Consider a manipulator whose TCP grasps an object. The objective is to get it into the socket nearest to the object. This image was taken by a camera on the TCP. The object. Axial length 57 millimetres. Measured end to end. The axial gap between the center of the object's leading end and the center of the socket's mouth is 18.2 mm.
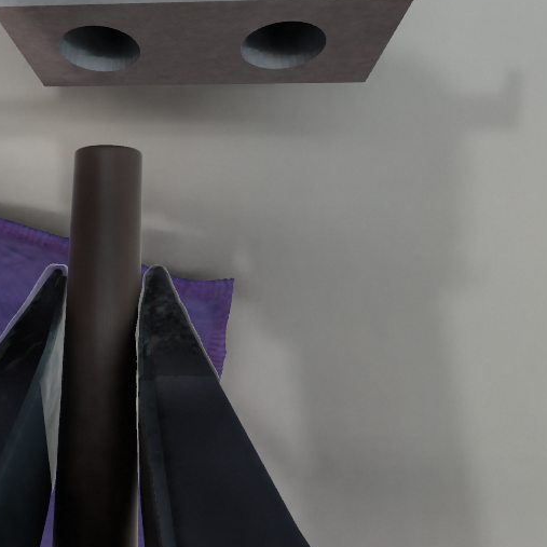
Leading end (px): [108, 151]
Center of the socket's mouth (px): [99, 50]
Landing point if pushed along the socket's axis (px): [114, 58]
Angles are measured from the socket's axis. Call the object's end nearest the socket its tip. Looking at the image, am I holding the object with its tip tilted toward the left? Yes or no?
Yes
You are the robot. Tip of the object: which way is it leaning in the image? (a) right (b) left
b
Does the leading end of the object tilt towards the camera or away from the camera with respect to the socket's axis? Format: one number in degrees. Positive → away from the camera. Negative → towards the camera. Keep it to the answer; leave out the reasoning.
-7
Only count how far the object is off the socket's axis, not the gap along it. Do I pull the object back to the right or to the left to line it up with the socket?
left
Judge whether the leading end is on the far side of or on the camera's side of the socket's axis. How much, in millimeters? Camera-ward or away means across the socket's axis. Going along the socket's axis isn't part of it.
Far side, 3.2 mm
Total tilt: 7°
